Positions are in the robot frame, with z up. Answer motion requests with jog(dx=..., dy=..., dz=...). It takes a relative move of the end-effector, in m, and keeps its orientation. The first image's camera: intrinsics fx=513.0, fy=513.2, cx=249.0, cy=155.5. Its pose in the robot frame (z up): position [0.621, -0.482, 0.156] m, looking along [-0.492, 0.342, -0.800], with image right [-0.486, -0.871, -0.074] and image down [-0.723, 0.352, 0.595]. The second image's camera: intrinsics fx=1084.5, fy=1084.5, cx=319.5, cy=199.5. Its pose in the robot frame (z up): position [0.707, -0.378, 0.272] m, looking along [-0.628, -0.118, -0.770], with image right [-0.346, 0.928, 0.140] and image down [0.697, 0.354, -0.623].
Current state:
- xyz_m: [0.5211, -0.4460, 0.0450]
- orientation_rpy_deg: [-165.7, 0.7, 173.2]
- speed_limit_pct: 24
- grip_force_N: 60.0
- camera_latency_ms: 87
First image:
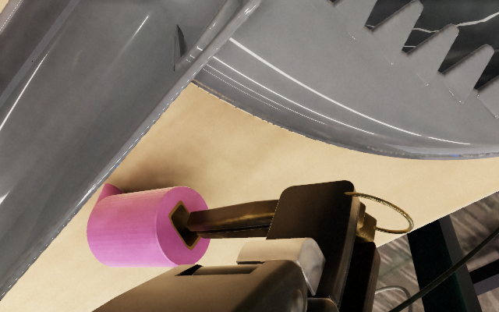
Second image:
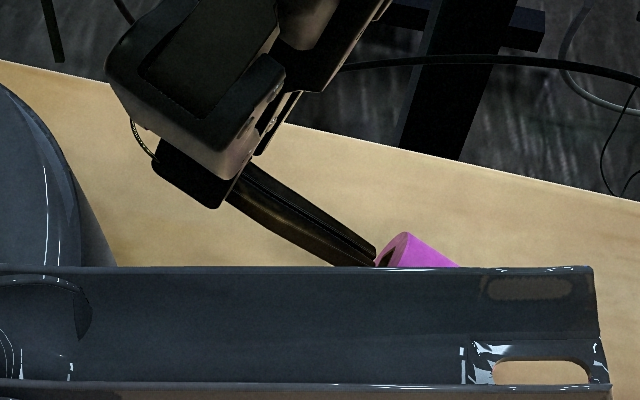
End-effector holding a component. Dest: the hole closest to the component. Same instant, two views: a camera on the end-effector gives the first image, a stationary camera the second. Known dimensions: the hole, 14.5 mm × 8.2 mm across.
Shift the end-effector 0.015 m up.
jog(dx=0.0000, dy=0.0000, dz=0.0150)

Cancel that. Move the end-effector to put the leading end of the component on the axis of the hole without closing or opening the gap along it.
jog(dx=0.0016, dy=0.0006, dz=0.0016)
